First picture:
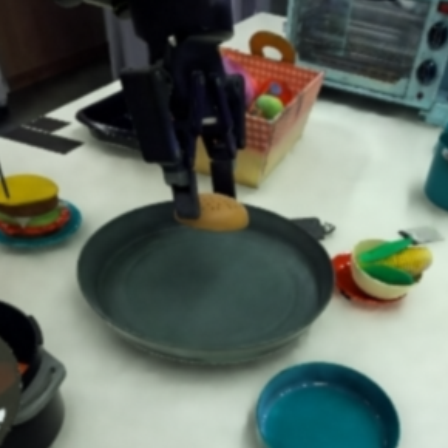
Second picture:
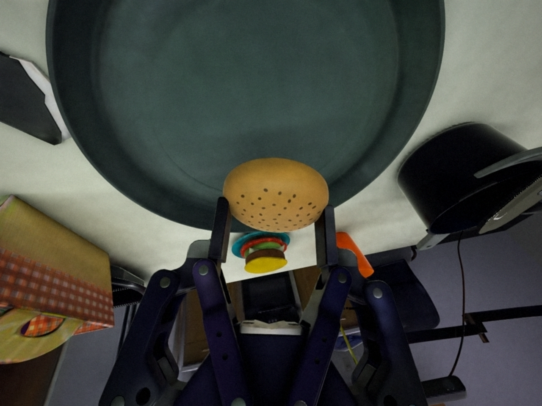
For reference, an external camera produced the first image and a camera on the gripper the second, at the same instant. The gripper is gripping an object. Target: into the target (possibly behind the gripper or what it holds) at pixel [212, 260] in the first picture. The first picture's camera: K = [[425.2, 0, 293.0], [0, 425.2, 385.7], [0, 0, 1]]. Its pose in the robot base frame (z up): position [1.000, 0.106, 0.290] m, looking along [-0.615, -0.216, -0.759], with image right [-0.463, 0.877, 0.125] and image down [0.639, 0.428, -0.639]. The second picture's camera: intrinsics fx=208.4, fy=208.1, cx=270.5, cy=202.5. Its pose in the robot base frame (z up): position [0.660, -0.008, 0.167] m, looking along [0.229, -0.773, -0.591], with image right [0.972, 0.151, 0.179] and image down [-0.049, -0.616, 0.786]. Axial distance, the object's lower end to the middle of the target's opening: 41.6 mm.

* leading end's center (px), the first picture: (211, 220)
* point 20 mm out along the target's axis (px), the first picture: (212, 242)
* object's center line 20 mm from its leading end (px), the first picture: (212, 197)
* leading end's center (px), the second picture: (275, 193)
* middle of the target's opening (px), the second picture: (267, 151)
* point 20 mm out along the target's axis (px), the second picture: (272, 169)
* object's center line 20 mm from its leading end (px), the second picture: (273, 219)
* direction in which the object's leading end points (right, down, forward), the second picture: [0.08, -0.83, 0.56]
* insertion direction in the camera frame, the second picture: [-0.18, -0.79, 0.59]
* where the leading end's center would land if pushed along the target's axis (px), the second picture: (265, 153)
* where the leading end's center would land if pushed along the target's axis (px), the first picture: (212, 259)

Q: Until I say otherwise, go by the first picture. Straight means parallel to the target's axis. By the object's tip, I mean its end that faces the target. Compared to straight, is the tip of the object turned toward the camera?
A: Yes

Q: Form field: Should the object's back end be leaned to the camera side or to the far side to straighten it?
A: The back end should be leaned 14° to the camera side.

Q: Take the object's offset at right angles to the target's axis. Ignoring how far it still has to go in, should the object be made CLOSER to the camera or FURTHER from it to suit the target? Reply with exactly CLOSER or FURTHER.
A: CLOSER

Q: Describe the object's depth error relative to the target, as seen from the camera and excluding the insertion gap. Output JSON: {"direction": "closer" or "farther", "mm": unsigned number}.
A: {"direction": "farther", "mm": 2.1}
